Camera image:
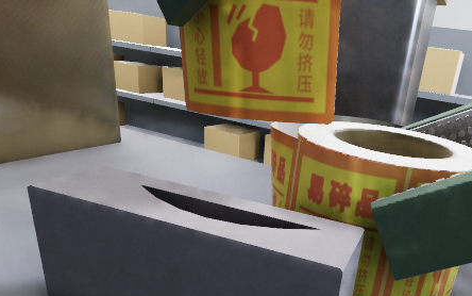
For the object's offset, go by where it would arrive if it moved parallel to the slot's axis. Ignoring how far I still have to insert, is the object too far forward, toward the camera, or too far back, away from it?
It's too far back.

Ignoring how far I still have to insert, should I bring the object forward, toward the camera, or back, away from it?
I should bring it forward.

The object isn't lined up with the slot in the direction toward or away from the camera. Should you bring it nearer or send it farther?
Nearer

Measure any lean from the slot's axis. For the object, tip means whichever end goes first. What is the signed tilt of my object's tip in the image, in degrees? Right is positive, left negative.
4°

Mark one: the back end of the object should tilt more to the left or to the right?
right

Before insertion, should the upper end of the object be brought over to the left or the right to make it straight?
right

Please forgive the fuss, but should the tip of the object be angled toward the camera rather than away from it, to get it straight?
No

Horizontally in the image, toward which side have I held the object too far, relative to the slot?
The right.
